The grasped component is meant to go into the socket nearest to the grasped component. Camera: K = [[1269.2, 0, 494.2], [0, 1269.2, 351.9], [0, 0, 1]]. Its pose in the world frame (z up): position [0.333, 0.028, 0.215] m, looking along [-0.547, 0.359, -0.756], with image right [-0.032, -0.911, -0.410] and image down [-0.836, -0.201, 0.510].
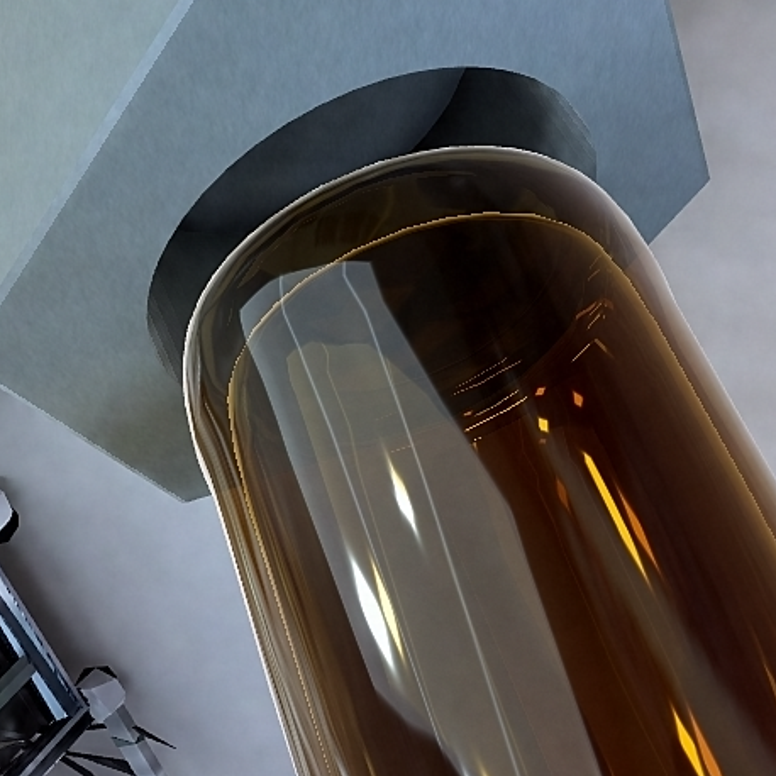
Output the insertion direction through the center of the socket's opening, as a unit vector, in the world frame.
[0.37, 0.73, -0.57]

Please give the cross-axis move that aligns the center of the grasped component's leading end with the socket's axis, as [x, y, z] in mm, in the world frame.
[-0.1, 0.0, -0.1]

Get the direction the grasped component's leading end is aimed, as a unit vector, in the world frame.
[0.39, 0.67, -0.63]

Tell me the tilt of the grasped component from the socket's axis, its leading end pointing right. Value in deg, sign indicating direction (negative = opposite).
6

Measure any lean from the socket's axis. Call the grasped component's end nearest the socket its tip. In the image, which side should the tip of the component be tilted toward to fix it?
Left

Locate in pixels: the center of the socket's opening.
(385, 260)

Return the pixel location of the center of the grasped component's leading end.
(402, 291)

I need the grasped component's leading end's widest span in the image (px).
427 px

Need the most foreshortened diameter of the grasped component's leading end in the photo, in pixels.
245 px

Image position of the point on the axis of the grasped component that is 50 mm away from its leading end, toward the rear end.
(571, 692)

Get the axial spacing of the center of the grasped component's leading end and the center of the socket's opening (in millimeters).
5.0 mm

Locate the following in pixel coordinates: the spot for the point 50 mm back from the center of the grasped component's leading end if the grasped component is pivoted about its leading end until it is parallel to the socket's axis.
(618, 670)

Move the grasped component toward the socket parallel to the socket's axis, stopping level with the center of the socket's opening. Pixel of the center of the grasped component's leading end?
(384, 260)

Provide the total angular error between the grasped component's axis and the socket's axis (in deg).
6 degrees
